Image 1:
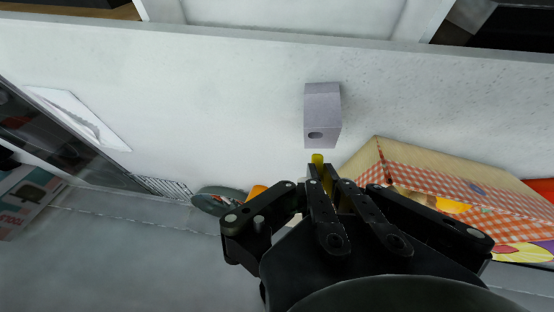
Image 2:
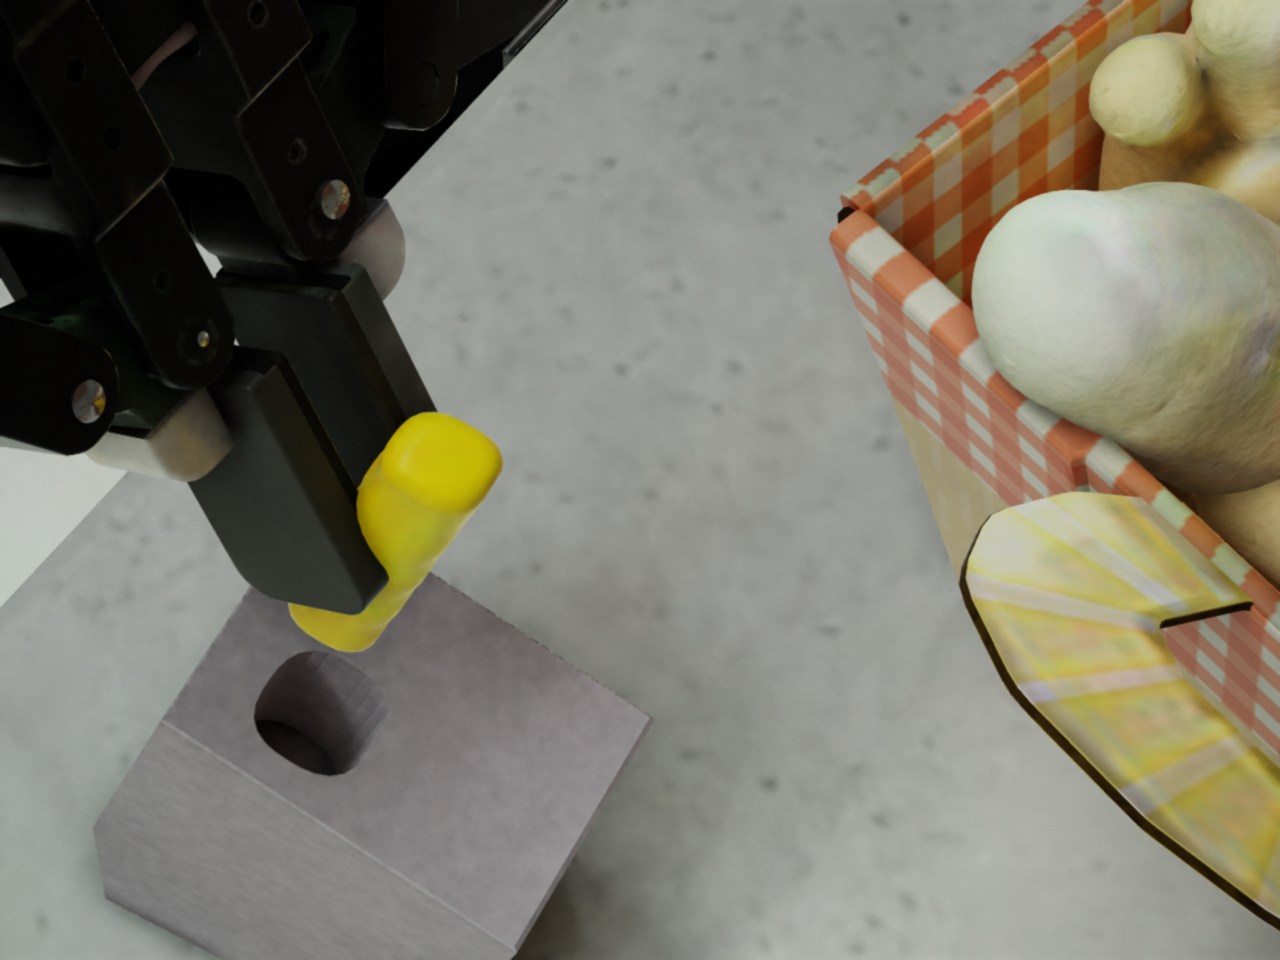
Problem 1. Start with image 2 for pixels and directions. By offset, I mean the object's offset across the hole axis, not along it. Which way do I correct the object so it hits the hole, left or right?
right
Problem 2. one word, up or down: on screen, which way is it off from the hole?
up
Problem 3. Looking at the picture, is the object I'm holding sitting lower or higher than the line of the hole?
higher
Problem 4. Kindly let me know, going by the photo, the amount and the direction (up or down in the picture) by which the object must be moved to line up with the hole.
Down, 4.3 mm
